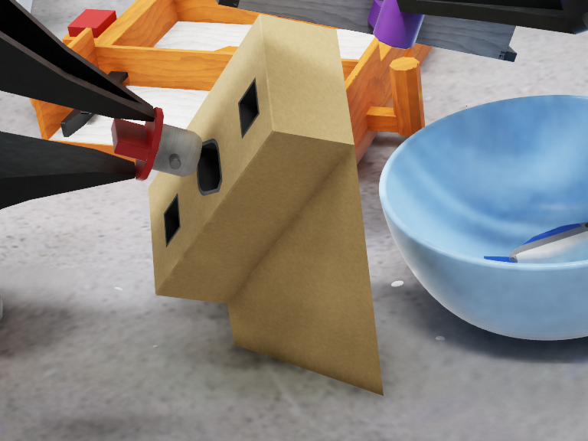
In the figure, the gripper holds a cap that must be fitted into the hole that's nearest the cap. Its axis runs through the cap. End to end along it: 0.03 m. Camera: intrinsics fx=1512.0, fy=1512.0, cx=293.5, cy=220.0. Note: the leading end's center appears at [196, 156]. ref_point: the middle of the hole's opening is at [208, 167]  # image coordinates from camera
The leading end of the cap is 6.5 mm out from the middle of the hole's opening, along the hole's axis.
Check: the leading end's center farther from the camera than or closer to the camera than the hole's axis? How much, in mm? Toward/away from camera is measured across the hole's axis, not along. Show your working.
Leading end at [196, 156], hole at [208, 167]
Gap along the axis ≈ 6.5 mm
Pushed straight in, it lands at [213, 159]
Its miss has a component of 3.4 px closer to the camera
Scale that way ≈ 0.97 px/mm
Offset = 3.4 / 0.97 = 3.5 mm
So: 3.5 mm closer
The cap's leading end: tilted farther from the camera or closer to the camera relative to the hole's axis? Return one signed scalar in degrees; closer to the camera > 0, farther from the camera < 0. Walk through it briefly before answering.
If it were straight, the cap would be seen about 70° from end-on
It's seen about 78° from end-on
Its back end leans 78 - 70 = 8° farther from the camera, so its leading end points closer to the camera
So: 8
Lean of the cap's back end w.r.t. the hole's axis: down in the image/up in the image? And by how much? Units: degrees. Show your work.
Leading end at [196, 156]
30 mm back along its center line: [115, 135]
If it were straight, that would be at [116, 143]
The difference has a component of 7.7 px up in the image
At about 2.85 px/mm, that's 7.7 / 2.85 = 2.7 mm
Its back end leans asin(2.7 / 30) = 5° that way, so its leading end points down in the image
So: 5° up
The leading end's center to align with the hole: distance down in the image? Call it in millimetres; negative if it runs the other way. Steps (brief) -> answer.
Leading end at [196, 156], hole at [208, 167]
Gap along the axis ≈ 6.5 mm
Pushed straight in, it lands at [213, 159]
Its miss has a component of 8.8 px up in the image
Scale that way ≈ 2.78 px/mm
Offset = 8.8 / 2.78 = 3.2 mm
So: 3.2
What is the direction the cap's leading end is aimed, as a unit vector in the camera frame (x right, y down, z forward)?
[0.93, 0.23, 0.27]
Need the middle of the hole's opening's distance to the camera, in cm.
54.8 cm
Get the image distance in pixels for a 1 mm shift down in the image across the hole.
2.8
